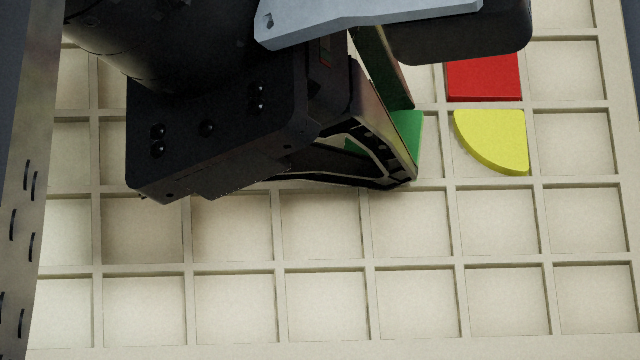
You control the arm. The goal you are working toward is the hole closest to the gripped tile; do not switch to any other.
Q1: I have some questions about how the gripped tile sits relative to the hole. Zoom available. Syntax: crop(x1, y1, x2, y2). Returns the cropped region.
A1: crop(260, 40, 510, 290)
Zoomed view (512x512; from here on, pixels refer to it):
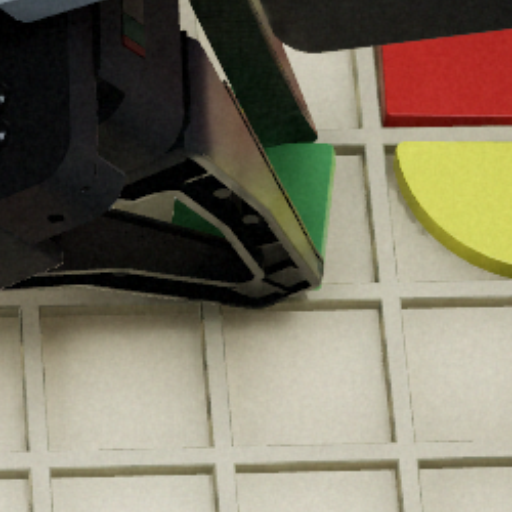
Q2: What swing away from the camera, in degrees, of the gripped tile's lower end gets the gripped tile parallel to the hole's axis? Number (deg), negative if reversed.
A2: -3
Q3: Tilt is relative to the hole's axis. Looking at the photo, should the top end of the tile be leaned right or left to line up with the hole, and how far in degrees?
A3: Right, 11°
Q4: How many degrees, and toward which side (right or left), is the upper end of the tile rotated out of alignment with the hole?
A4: 11° to the left
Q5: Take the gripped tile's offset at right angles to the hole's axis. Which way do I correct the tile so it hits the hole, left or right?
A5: right
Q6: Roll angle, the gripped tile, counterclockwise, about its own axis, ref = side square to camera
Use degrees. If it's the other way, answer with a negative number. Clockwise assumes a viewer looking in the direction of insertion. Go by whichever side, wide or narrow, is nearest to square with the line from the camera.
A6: -16
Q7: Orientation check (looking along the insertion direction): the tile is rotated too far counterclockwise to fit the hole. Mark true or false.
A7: False
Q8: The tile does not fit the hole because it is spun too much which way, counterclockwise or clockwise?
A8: clockwise
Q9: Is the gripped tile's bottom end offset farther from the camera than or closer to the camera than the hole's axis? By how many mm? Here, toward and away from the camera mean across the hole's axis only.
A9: Closer, 6.0 mm
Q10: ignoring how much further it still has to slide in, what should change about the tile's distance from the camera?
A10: make it farther
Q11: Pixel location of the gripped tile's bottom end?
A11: [253, 221]
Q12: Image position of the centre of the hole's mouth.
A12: [292, 214]
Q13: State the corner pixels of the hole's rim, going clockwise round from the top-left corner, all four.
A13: [206, 147], [364, 144], [379, 282], [218, 285]
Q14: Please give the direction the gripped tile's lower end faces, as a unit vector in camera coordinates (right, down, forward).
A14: [0.13, 0.48, 0.87]
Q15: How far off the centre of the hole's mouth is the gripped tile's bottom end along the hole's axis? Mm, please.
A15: 5.3 mm
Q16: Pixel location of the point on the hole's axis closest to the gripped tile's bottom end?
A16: [295, 198]
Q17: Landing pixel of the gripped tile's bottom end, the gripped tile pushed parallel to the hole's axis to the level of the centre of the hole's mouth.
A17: [249, 237]
